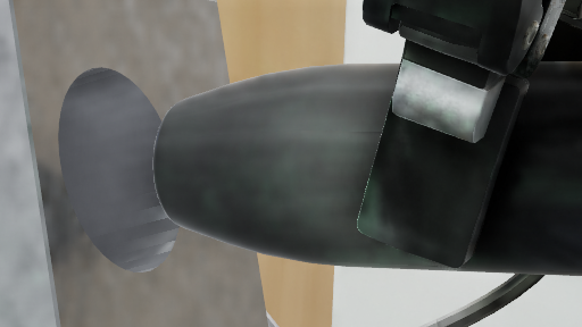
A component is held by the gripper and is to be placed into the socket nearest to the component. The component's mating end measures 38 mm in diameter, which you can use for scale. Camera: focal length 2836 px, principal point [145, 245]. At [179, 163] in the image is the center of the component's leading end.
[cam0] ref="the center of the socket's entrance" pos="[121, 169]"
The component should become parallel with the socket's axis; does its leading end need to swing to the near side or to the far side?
Far side

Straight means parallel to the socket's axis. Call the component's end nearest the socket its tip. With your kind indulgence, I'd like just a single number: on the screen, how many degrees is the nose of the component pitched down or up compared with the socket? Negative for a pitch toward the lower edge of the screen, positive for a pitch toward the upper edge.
+14.0°

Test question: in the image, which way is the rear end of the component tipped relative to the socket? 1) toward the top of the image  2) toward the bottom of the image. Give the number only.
2

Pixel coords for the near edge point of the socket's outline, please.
[64, 185]

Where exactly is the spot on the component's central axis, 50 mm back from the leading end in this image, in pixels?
[411, 165]

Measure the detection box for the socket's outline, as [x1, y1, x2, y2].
[58, 67, 180, 272]

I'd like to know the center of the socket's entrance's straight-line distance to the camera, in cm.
57.0 cm

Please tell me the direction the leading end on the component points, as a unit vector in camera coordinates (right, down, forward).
[-0.87, -0.02, 0.49]

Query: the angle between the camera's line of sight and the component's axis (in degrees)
61.1°

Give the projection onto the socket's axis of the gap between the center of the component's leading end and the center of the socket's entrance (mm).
14.4 mm

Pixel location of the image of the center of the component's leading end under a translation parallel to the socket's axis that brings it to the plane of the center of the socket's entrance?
[120, 179]

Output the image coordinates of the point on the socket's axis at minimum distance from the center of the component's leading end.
[180, 153]

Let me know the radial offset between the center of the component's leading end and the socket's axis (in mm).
2.3 mm
